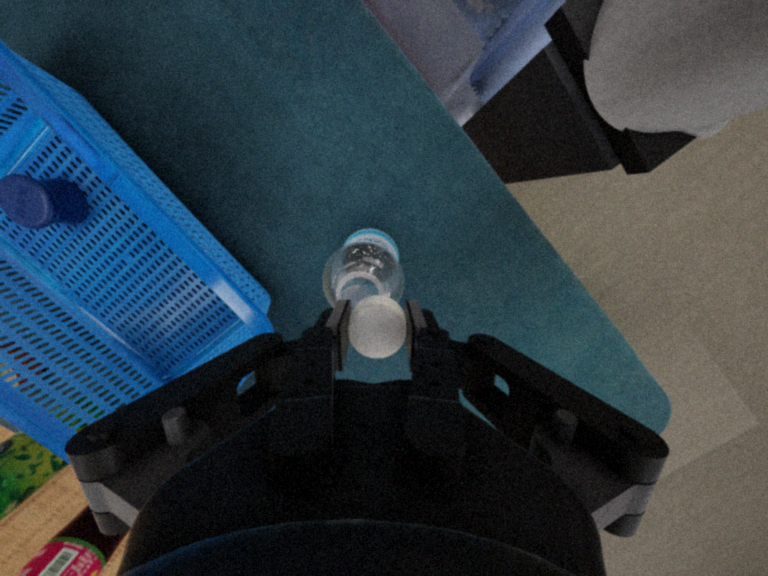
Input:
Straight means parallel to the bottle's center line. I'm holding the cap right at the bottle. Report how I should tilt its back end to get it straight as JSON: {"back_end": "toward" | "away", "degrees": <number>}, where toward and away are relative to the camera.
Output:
{"back_end": "away", "degrees": 7}
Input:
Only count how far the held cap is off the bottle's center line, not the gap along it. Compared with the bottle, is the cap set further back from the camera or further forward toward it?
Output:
Further back
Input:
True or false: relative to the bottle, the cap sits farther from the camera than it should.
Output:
True
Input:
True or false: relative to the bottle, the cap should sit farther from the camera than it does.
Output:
False
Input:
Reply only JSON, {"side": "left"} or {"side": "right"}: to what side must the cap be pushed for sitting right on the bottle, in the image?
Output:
{"side": "left"}
